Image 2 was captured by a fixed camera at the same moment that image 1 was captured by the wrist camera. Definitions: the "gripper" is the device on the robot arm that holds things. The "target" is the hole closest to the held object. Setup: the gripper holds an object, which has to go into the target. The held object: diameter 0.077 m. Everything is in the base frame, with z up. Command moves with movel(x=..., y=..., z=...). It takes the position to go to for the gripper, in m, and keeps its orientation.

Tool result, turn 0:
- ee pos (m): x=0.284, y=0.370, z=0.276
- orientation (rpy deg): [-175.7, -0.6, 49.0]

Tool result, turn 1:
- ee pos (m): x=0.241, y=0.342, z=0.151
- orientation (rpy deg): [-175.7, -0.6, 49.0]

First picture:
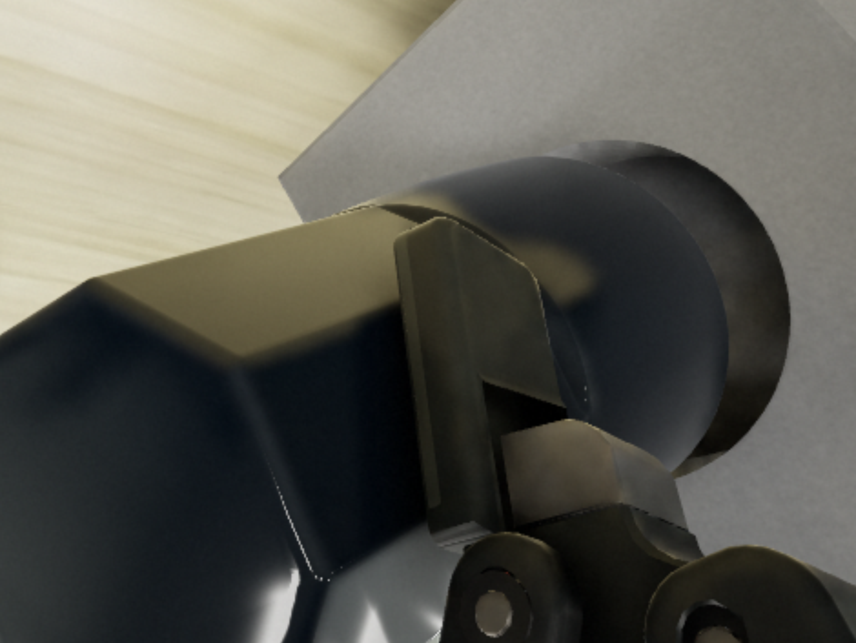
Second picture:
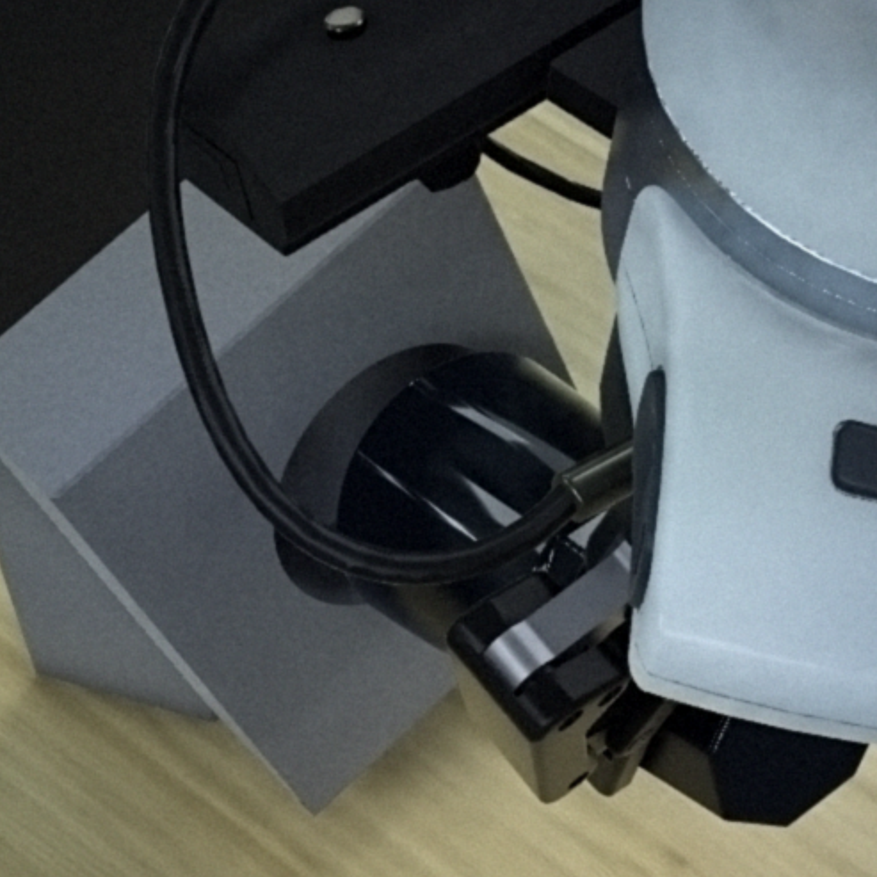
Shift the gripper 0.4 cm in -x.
movel(x=0.237, y=0.342, z=0.151)
